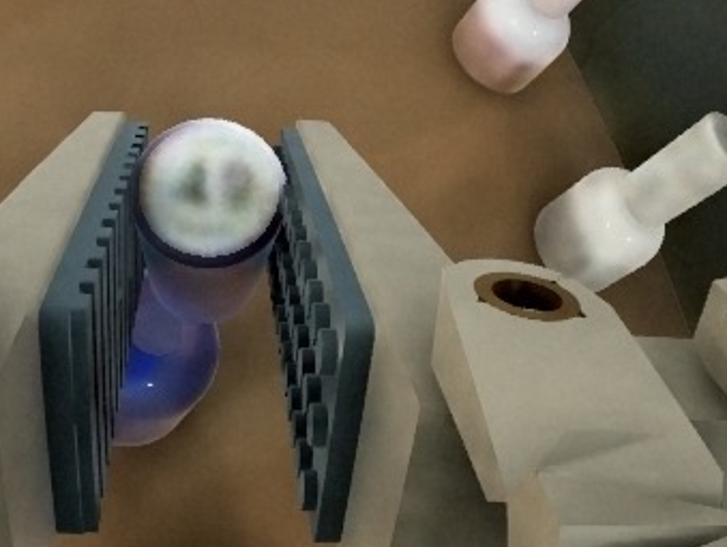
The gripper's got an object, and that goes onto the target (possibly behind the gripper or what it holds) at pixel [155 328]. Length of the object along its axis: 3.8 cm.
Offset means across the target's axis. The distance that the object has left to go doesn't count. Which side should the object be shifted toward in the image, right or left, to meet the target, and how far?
Left, 1.7 mm

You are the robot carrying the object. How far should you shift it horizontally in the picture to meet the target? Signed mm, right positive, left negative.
-1.7 mm

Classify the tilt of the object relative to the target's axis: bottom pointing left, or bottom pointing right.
right

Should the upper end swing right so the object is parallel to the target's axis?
yes

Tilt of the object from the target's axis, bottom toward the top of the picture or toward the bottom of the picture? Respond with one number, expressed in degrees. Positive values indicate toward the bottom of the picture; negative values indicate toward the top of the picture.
-12.2

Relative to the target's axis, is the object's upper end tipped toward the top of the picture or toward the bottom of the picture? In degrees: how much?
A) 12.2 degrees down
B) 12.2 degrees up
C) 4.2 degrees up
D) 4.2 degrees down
A

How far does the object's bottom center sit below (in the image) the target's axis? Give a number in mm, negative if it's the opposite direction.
-0.4
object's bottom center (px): (204, 269)
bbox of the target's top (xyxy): [105, 281, 204, 377]
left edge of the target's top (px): (105, 322)
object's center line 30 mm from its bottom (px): (207, 210)
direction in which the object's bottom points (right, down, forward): [-0.05, 0.13, 0.99]
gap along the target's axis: 25.2 mm
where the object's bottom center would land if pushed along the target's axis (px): (165, 327)
